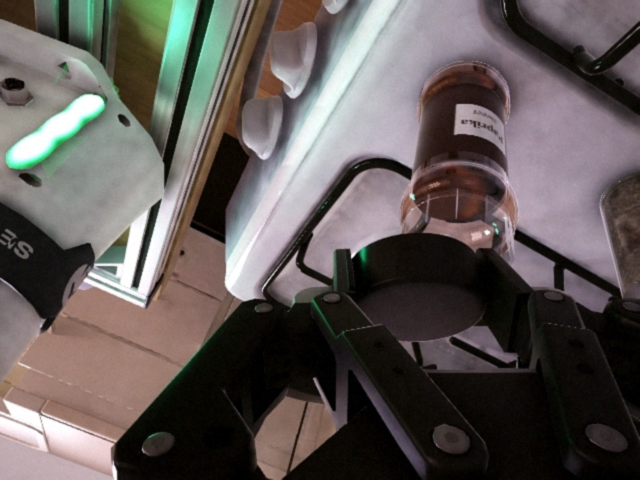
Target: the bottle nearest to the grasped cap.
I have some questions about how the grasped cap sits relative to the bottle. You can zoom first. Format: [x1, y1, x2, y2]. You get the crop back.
[280, 50, 640, 410]
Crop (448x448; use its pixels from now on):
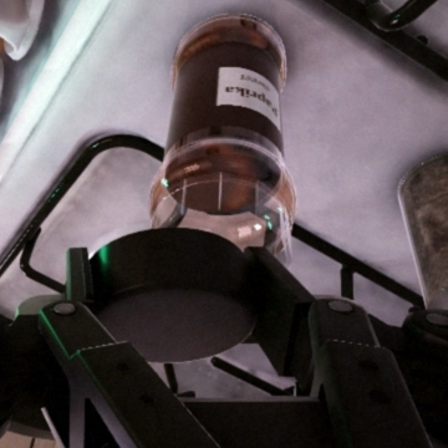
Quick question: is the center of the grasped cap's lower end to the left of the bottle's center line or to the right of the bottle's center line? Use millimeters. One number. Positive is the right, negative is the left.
-15.6
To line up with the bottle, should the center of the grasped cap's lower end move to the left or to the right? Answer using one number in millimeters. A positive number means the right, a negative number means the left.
15.6
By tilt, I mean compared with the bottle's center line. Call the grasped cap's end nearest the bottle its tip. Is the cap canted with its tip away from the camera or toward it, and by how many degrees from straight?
Tip toward the camera, 6°
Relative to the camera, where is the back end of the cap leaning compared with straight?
Away from the camera
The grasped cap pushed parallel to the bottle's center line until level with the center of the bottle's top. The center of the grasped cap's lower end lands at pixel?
(167, 250)
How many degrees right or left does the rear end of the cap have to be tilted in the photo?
10° left.
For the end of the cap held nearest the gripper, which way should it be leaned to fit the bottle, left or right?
left
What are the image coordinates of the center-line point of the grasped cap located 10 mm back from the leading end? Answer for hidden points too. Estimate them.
(166, 303)
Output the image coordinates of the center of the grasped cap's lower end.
(163, 275)
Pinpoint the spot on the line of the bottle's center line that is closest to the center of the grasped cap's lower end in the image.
(215, 282)
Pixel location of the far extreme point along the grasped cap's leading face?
(161, 314)
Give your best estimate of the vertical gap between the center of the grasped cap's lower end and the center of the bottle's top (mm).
10.6
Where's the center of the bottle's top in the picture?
(216, 256)
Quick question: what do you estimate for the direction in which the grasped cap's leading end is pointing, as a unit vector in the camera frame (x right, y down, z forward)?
[0.04, -0.80, 0.60]
